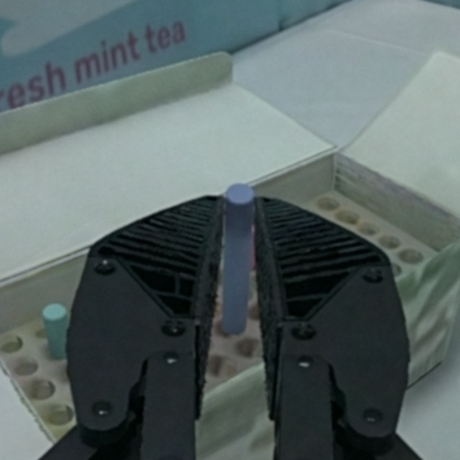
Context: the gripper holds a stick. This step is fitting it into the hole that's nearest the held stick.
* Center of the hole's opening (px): (233, 328)
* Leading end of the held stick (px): (234, 324)
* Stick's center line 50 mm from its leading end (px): (238, 239)
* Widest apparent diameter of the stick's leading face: 25 px
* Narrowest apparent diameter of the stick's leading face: 21 px
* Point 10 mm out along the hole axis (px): (233, 307)
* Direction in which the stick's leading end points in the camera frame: [-0.03, 0.74, 0.67]
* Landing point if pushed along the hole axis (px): (234, 329)

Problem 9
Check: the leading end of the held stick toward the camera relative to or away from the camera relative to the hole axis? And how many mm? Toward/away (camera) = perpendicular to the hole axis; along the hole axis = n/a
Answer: Toward, 0.5 mm

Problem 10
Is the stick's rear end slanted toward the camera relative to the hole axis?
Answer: Yes
